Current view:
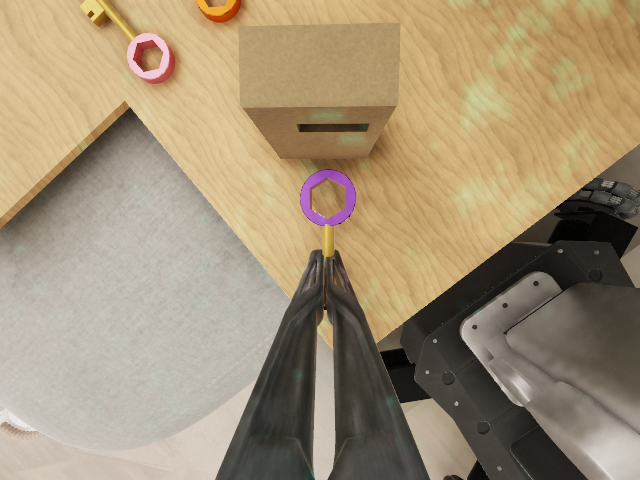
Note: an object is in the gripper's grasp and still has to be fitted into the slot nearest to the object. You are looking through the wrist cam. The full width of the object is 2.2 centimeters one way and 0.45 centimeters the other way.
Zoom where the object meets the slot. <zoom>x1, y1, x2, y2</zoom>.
<zoom>200, 50, 430, 280</zoom>
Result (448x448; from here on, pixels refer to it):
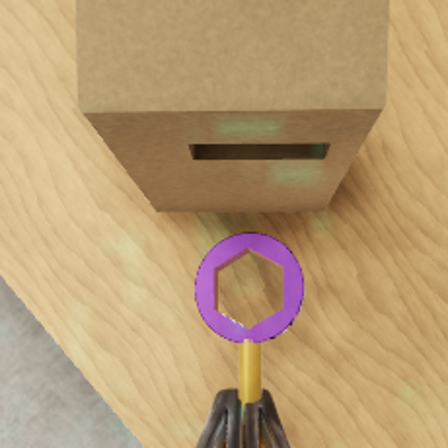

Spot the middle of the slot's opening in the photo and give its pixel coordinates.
(258, 152)

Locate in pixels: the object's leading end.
(249, 234)

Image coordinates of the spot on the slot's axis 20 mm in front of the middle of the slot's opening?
(257, 265)

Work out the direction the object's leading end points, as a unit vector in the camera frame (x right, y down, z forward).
[0.00, -1.00, -0.06]

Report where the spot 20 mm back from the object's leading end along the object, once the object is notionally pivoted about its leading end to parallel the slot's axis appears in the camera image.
(248, 334)

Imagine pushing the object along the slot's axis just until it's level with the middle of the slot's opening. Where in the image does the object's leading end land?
(250, 170)

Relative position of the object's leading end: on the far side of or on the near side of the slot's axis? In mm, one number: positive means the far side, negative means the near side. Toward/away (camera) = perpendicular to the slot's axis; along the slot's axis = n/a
9.2

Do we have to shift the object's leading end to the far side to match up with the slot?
No

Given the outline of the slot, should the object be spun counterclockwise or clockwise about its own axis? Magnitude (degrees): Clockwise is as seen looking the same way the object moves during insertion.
8° clockwise

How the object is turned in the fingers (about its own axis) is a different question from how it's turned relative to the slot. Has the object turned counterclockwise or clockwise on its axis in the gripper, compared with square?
Counterclockwise
